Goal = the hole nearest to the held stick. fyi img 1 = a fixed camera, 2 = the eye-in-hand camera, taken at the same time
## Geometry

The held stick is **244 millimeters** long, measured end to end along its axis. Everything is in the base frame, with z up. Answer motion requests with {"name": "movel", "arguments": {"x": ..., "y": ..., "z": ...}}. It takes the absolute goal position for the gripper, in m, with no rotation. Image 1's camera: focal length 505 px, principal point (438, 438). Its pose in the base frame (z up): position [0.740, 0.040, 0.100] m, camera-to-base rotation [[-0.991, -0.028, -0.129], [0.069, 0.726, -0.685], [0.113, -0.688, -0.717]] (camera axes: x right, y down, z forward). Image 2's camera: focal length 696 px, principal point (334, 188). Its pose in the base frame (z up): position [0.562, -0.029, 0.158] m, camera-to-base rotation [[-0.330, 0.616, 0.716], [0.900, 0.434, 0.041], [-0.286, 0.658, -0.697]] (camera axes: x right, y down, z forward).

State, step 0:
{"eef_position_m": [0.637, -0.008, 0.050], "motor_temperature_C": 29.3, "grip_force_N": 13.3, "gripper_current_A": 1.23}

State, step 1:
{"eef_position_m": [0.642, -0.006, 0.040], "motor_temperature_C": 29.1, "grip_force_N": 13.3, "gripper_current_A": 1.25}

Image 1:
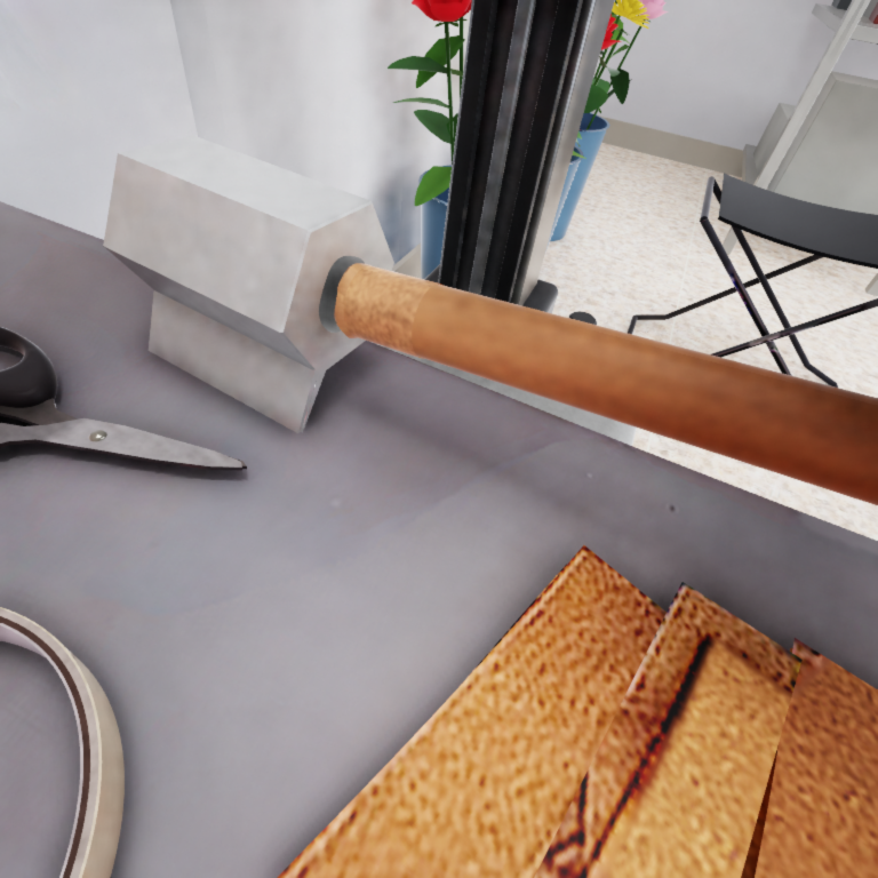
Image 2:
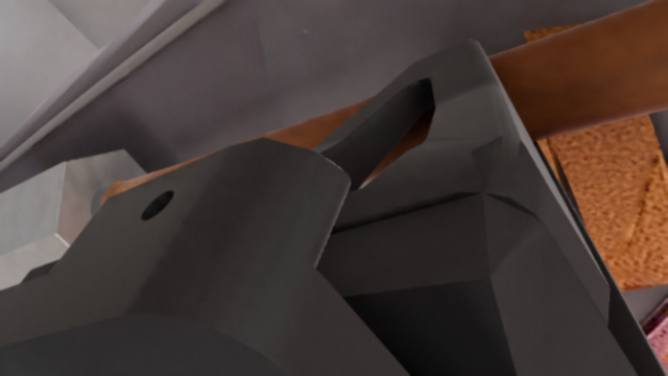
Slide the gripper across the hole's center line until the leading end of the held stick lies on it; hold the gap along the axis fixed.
{"name": "movel", "arguments": {"x": 0.642, "y": -0.006, "z": 0.040}}
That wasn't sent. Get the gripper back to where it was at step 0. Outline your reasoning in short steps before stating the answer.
Now at [0.642, -0.006, 0.040]
Move by [-0.005, -0.002, 0.010]
x: 0.642 - 0.005 = 0.637
y: -0.006 - 0.002 = -0.008
z: 0.040 + 0.010 = 0.050
=> {"name": "movel", "arguments": {"x": 0.637, "y": -0.008, "z": 0.050}}
